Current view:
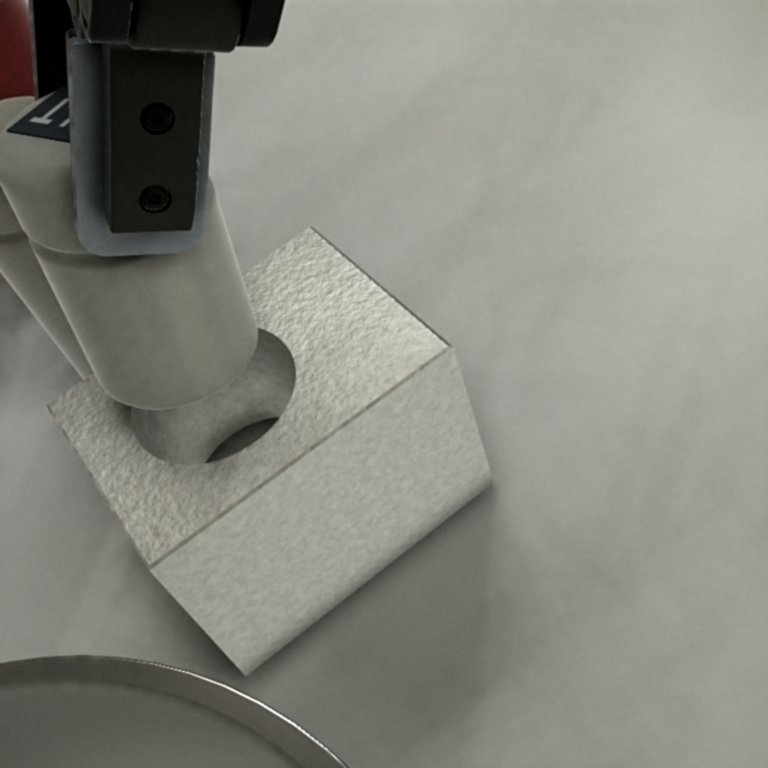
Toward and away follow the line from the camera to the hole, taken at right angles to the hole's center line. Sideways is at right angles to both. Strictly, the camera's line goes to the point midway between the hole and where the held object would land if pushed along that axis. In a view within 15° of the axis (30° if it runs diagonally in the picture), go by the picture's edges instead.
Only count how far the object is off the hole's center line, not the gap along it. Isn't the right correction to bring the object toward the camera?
Yes

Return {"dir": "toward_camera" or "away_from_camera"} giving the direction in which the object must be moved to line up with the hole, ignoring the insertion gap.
{"dir": "toward_camera"}

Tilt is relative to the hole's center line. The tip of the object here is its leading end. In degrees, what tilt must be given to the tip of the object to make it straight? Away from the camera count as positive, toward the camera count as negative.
+2.0°

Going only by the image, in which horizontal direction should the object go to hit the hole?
Rightward

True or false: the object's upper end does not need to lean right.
true

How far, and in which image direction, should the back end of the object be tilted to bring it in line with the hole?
8.0° to the left

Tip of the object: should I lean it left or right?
Right.
